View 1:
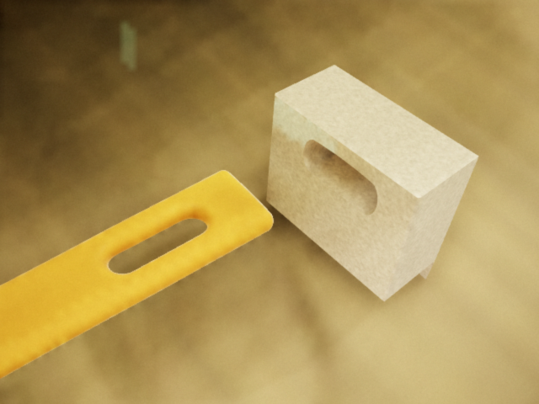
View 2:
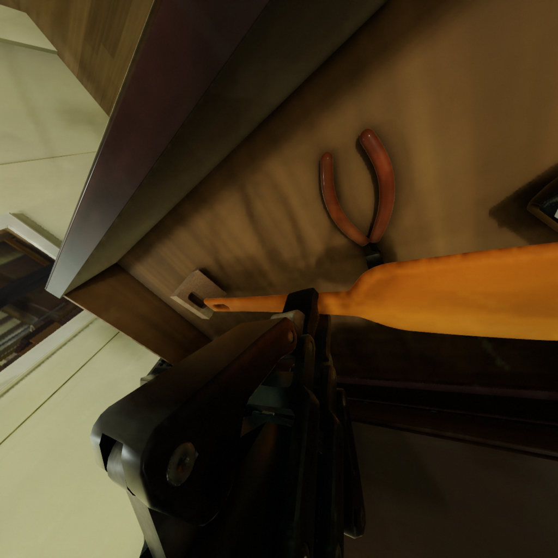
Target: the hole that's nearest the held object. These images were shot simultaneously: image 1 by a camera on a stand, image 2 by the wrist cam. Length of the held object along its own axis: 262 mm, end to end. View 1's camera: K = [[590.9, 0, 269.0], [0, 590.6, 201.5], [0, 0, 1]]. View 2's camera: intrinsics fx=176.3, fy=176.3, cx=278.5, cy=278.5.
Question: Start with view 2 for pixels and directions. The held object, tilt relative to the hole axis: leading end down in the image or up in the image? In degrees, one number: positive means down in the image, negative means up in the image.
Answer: -1
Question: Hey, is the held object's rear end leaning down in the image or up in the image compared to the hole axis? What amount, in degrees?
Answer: 1° down
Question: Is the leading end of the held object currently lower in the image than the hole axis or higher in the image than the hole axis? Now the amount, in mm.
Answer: 7 mm lower
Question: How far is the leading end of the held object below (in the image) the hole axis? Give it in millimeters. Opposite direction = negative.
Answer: +7
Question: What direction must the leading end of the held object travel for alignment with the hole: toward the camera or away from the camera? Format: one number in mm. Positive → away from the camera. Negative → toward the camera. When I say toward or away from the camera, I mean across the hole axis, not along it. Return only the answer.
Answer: -4
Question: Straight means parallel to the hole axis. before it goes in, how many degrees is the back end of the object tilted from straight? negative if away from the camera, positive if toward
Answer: -4°
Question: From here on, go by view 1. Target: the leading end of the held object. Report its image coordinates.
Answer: (250, 195)
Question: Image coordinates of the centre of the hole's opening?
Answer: (338, 175)
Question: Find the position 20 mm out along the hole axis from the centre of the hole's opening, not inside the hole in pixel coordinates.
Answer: (286, 208)
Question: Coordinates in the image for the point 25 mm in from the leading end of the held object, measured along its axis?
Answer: (168, 238)
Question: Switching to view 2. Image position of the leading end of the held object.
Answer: (210, 305)
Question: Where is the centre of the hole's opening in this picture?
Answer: (198, 300)
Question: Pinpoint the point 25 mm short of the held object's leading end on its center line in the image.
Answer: (221, 305)
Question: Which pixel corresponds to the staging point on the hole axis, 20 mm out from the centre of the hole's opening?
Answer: (204, 300)
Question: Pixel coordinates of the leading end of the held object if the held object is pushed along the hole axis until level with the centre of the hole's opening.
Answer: (201, 305)
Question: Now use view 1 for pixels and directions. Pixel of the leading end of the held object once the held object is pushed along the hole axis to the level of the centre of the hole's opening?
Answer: (321, 154)
